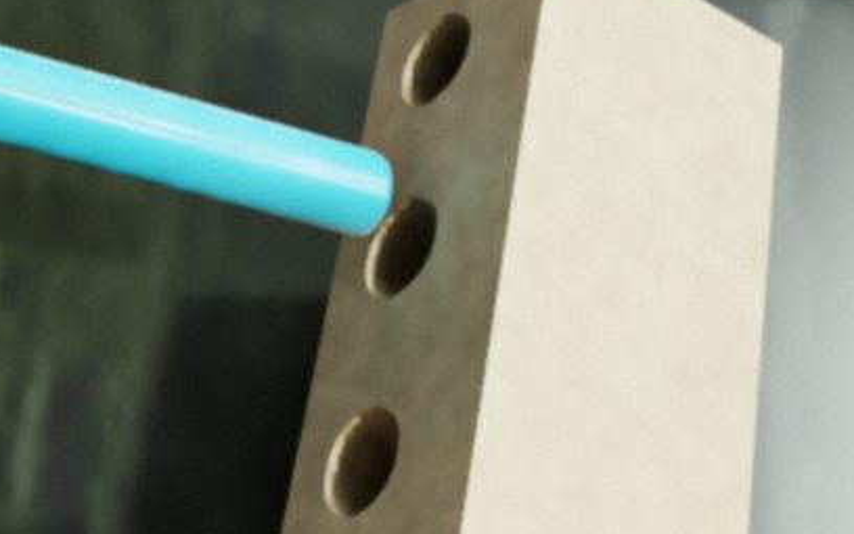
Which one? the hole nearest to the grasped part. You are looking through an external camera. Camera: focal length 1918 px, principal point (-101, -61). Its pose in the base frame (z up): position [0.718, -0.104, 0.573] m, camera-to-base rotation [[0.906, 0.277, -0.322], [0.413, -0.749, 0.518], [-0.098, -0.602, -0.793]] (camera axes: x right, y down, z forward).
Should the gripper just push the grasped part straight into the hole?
Not yet. Tilt the grasped part's tail end 11° up in the image and 5° farther from the camera, pivoting on its leading end. Shift the grasped part 2.7 mm down in the image and 2.8 mm closer to the camera. Then push it straight in.
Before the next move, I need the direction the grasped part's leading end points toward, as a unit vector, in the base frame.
[0.81, 0.33, -0.49]
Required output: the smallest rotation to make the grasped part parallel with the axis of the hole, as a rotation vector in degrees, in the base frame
[-7, 1, -10]
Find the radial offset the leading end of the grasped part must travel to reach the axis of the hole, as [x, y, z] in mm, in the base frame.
[0.9, -3.7, 0.7]
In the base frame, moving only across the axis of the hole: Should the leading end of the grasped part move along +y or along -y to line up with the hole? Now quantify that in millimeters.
-y, 3.7 mm
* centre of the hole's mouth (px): (400, 247)
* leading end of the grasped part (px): (372, 195)
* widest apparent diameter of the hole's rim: 109 px
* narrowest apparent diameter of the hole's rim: 57 px
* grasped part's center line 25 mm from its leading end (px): (104, 122)
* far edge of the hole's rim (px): (376, 234)
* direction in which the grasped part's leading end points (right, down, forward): [0.92, 0.27, 0.30]
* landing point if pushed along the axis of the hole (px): (400, 210)
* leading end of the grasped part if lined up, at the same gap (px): (371, 232)
